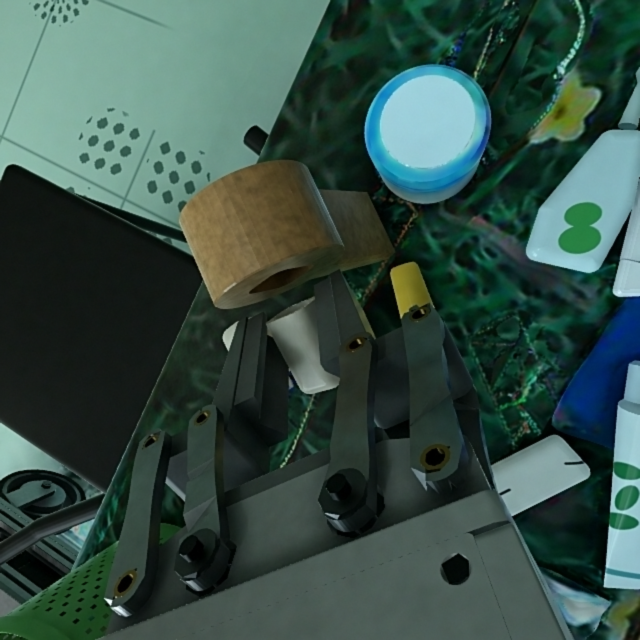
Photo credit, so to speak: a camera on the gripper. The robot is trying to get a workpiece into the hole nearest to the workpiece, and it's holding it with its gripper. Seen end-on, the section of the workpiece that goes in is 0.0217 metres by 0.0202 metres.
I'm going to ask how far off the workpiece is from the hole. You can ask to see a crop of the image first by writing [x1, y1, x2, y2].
[210, 220, 430, 440]
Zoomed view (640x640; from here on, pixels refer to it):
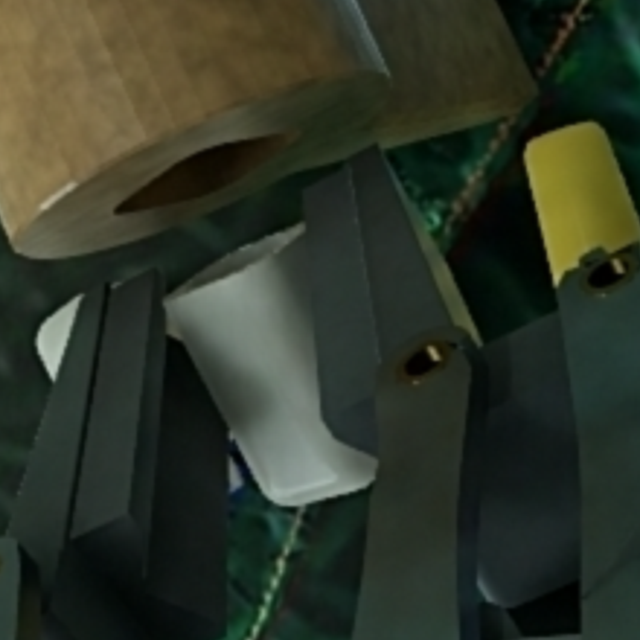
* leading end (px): (240, 258)
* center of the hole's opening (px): (207, 172)
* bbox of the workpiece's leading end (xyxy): [148, 208, 329, 309]
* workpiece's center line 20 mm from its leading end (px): (306, 381)
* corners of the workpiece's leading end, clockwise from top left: (148, 309), (225, 253), (329, 208), (257, 262)
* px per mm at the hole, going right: 7.3
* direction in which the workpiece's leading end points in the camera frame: [-0.46, -0.88, -0.15]
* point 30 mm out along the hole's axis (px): (296, 372)
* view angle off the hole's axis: 78°
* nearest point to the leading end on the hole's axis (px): (242, 251)
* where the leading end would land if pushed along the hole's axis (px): (206, 181)
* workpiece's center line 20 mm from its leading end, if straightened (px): (298, 388)
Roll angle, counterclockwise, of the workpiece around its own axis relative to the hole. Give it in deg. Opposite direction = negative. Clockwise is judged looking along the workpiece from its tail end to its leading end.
-7
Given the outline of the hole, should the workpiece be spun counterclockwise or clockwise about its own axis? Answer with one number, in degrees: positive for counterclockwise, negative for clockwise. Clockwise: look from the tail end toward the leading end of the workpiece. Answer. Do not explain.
7
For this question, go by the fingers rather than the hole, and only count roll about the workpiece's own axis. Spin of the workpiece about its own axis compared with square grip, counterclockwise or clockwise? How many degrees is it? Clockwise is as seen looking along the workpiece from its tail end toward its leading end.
22° counterclockwise
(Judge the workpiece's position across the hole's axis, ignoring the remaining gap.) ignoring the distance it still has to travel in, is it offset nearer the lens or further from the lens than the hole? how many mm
further from the lens, 4.9 mm
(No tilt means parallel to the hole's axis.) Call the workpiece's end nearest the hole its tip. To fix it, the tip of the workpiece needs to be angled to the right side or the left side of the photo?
It needs to be angled to the right side.
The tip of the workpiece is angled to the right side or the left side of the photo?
It is angled to the left side.
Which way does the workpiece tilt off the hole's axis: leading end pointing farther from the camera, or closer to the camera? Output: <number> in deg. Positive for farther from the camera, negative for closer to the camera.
-15
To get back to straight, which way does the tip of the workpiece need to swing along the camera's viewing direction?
Away from the camera
